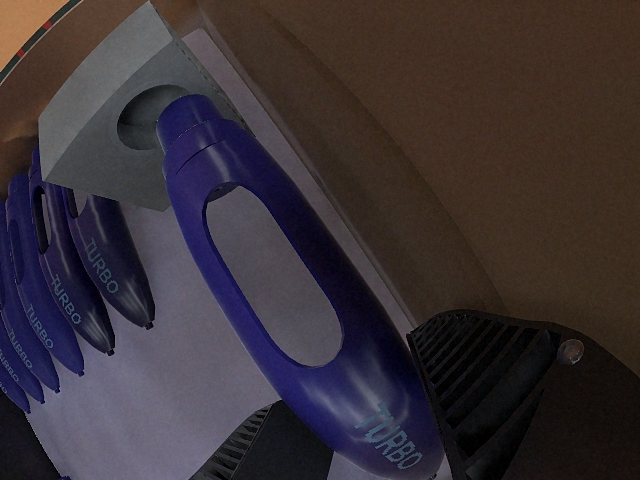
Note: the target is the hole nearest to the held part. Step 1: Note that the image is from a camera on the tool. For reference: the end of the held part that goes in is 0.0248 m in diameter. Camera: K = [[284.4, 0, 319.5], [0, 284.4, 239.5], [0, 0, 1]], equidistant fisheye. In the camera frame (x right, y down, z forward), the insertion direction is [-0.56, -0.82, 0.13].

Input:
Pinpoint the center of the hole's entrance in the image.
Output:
(156, 119)
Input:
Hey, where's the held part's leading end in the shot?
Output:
(185, 118)
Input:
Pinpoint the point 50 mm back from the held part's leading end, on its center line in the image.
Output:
(247, 226)
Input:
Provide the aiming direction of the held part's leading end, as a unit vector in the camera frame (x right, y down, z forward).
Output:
[-0.56, -0.81, 0.15]
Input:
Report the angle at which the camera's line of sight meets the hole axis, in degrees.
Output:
45°
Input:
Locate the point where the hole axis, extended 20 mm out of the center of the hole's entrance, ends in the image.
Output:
(174, 157)
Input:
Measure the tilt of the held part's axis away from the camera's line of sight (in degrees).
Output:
46°
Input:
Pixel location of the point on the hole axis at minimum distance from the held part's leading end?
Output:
(158, 124)
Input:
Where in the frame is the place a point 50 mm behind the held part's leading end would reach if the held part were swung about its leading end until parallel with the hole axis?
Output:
(247, 227)
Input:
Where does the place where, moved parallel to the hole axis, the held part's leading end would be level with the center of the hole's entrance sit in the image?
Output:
(183, 114)
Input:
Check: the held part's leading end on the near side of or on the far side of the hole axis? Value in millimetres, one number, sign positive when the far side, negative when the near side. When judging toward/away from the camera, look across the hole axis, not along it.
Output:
5
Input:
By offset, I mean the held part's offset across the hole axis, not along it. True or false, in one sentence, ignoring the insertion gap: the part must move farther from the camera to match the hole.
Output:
False, it must not move farther from the camera.
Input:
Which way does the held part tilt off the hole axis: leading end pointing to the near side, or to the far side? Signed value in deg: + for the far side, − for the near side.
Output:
1
